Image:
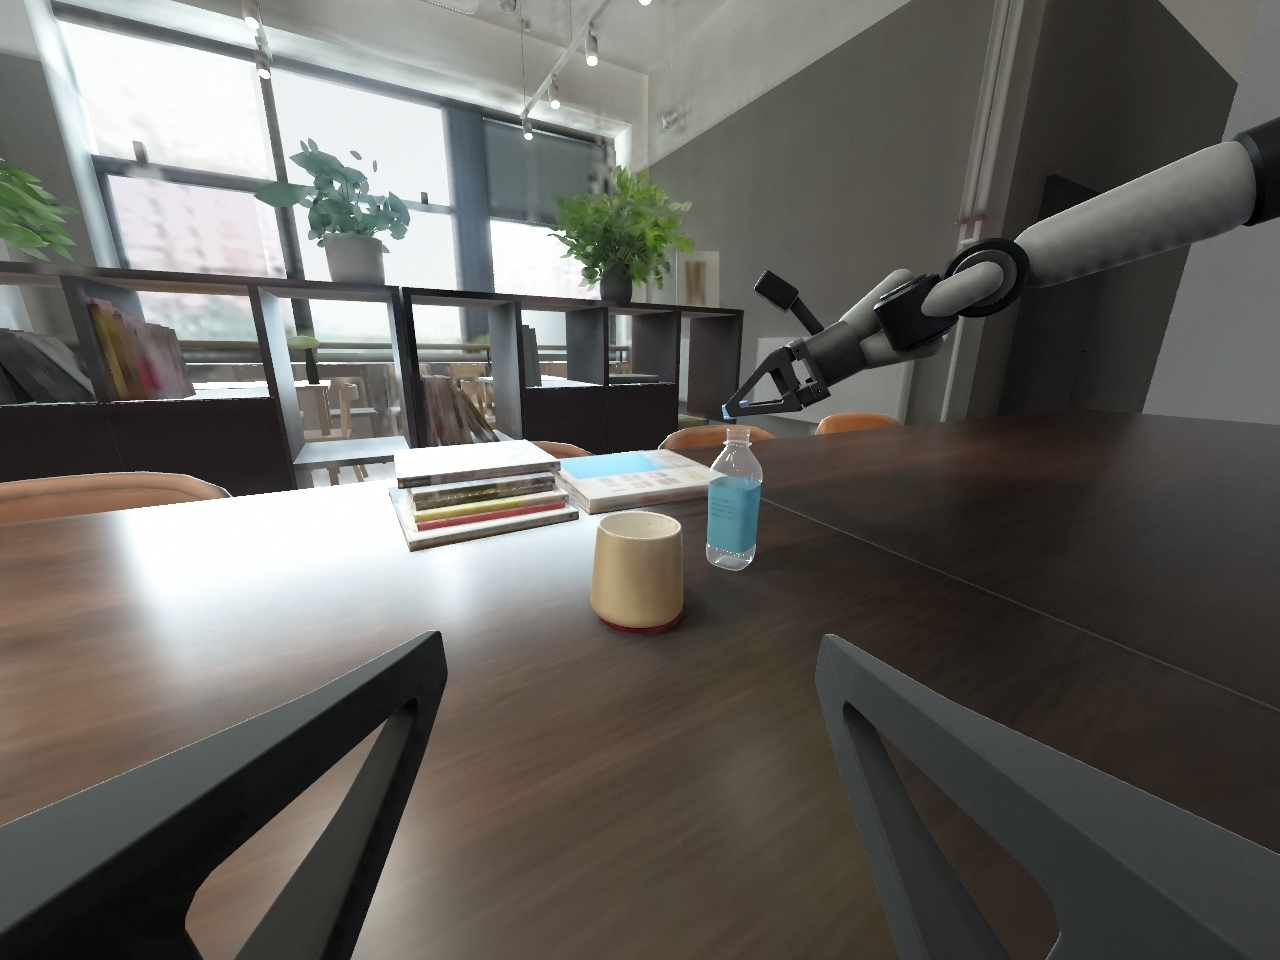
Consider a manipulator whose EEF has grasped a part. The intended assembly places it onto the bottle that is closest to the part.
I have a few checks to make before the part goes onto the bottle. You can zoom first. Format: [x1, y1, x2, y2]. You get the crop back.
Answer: [680, 360, 780, 460]
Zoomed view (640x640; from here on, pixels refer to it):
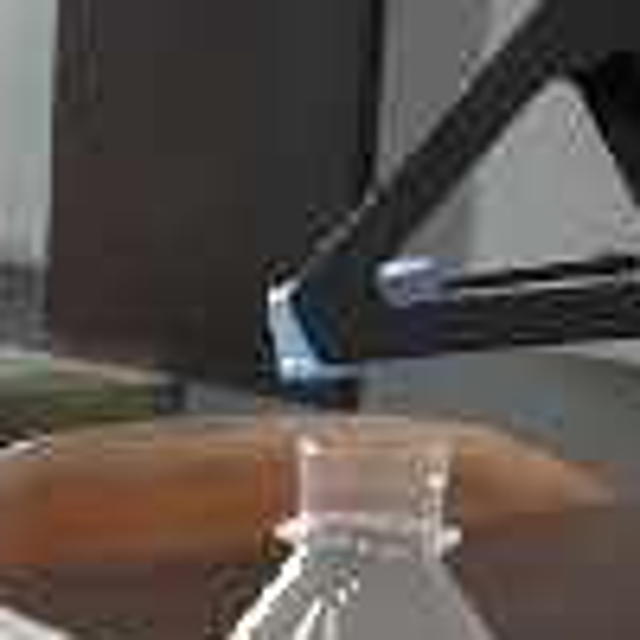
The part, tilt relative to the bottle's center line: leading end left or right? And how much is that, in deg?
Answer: right, 13°
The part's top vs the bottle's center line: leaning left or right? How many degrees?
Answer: left, 13°
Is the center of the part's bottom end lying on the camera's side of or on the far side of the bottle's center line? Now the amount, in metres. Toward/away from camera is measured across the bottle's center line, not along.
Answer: Hard to tell from this view: probably between 0.009 m to the camera's side and 0.021 m to the far side. A closer look or another angle would help.
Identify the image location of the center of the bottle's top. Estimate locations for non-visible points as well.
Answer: (374, 443)
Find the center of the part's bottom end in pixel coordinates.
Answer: (367, 362)
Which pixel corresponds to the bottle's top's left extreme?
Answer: (297, 440)
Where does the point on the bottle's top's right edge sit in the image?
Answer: (451, 446)
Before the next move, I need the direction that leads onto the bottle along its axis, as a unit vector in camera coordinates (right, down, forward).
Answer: [-0.01, 0.96, 0.27]
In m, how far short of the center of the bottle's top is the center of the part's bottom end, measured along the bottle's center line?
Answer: 0.014 m
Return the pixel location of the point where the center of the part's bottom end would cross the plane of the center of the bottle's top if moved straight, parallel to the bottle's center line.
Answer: (362, 437)
